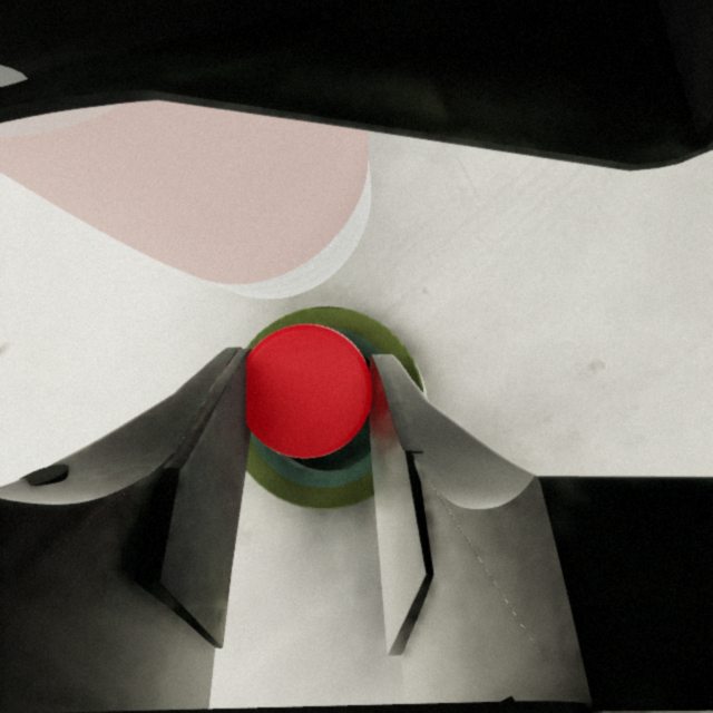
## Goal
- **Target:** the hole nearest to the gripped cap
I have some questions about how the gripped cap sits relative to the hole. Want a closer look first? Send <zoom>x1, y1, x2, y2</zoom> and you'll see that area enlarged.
<zoom>170, 250, 460, 540</zoom>
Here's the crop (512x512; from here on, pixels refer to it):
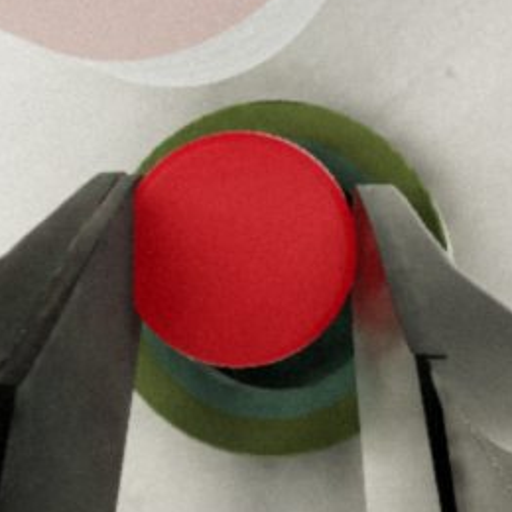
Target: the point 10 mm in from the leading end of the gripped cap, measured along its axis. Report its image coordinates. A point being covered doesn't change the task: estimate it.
(238, 250)
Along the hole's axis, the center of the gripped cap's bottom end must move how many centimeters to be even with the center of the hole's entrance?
Hard to tell from nearly end-on: probably 0.80 to 2.60 cm. A side view would settle it.
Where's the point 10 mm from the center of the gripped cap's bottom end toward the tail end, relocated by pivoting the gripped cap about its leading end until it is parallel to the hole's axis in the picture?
(224, 238)
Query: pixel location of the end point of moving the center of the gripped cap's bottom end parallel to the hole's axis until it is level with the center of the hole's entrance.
(260, 248)
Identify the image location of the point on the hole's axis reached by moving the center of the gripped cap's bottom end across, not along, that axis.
(250, 273)
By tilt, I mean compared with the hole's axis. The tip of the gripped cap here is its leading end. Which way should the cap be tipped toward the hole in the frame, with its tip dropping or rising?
dropping
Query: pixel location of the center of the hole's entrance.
(268, 276)
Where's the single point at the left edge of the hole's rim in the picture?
(157, 276)
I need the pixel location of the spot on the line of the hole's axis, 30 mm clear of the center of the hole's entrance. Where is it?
(219, 268)
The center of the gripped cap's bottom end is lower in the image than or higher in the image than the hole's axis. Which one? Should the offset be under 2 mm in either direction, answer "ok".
Higher
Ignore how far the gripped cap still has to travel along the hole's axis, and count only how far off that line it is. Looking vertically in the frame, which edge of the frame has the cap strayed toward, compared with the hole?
The top edge
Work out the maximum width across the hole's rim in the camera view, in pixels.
231 px
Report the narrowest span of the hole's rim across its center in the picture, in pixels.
224 px
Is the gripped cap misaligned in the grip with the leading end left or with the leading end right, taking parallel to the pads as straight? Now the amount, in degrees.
0°
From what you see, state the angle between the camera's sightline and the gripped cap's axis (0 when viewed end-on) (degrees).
6°
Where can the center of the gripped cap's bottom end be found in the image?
(242, 243)
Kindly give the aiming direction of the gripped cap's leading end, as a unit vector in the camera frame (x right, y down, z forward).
[-0.03, -0.04, 1.00]
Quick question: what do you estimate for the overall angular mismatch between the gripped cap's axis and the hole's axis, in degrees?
13°
